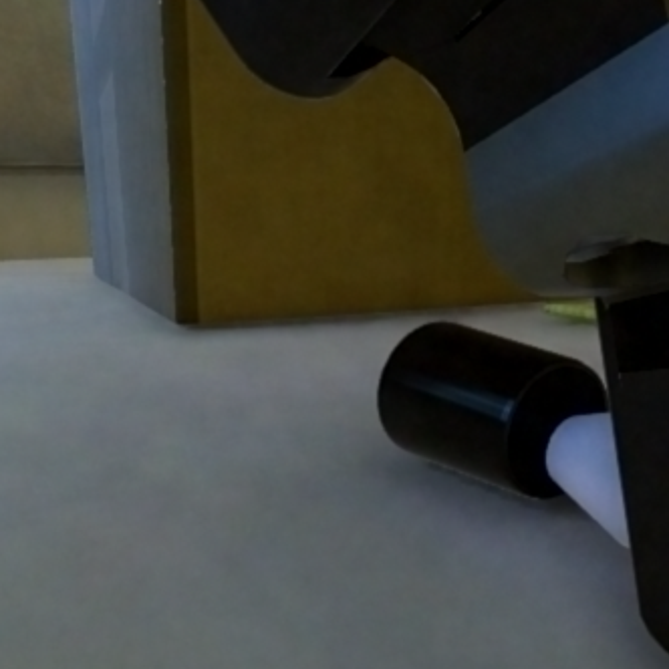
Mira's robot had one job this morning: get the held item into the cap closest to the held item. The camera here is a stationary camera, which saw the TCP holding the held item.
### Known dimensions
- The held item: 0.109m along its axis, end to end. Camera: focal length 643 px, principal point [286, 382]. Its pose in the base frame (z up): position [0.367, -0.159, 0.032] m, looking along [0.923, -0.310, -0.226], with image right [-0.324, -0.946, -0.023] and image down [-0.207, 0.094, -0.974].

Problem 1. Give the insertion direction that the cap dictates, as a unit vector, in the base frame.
[1.00, 0.09, 0.00]
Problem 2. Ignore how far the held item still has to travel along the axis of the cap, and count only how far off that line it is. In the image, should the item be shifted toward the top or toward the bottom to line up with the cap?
Toward the top
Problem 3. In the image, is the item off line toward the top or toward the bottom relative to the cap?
Toward the bottom
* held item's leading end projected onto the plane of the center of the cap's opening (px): [561, 446]
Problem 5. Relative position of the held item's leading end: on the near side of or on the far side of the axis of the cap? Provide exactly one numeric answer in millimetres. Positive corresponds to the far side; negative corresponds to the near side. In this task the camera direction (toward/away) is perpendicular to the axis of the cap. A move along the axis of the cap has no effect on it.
1.4
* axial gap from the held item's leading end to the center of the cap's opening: 1.6 mm
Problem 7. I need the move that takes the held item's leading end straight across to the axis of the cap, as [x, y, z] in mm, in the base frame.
[-0.1, 0.7, 1.9]
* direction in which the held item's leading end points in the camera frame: [-0.41, -0.18, 0.89]
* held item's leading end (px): [573, 450]
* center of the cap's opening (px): [558, 431]
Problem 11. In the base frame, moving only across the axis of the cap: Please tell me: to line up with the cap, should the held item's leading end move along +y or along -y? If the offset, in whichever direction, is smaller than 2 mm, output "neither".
neither
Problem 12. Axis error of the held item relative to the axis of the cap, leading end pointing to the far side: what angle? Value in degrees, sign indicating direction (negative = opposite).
0
